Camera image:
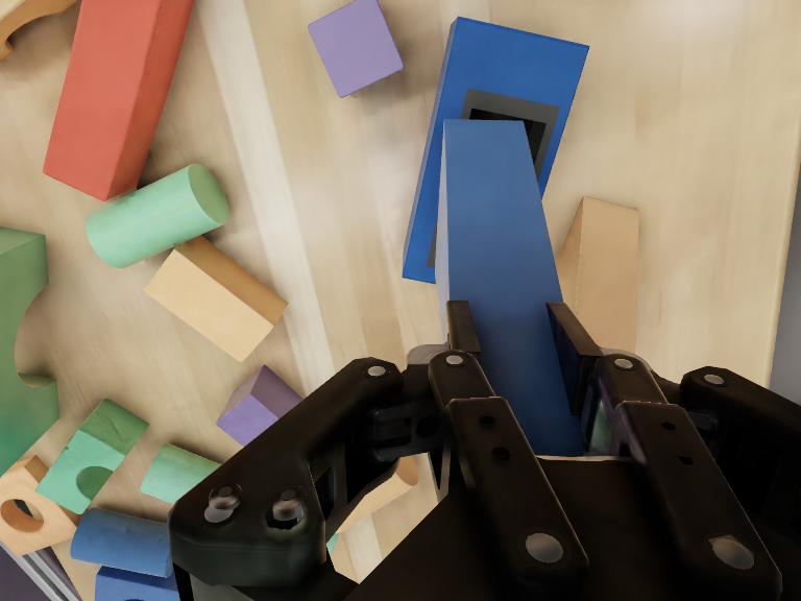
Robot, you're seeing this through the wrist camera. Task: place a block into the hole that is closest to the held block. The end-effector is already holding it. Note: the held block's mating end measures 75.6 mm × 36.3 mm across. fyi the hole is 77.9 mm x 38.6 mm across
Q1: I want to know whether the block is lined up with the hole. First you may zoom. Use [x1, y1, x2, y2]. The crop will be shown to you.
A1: [240, 110, 710, 580]
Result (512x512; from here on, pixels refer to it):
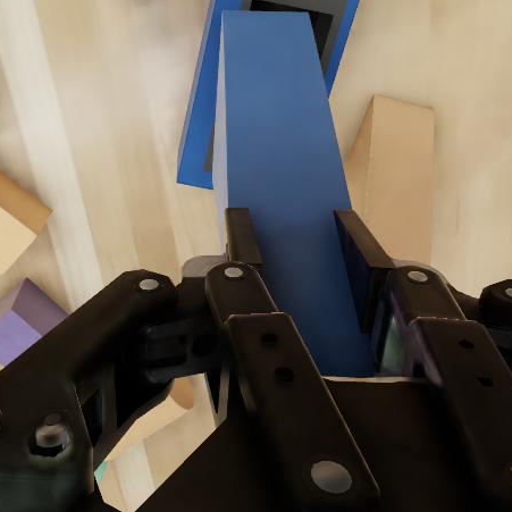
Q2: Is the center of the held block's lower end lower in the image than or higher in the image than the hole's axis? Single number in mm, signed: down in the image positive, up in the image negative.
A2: -1
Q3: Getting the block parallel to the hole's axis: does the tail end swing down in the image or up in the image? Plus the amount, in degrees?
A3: Down, 1°
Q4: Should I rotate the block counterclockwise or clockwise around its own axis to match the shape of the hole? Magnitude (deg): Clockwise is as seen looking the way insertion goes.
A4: Clockwise, 9°
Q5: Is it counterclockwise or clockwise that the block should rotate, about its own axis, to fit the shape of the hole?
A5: Clockwise
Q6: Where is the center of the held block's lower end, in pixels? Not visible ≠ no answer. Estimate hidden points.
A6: (257, 100)
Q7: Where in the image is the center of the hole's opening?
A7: (271, 89)
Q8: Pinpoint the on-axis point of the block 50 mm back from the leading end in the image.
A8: (272, 129)
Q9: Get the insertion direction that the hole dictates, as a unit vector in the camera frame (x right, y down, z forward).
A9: [0.02, -0.40, 0.91]
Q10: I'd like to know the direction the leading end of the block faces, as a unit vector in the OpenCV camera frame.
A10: [0.02, -0.38, 0.92]
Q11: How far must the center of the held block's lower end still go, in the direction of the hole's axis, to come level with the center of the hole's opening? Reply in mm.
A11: Hard to tell when looking along the axis: roughly 0 to 28 mm. A side view would settle it.
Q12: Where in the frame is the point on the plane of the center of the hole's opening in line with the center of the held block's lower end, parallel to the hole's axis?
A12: (251, 88)
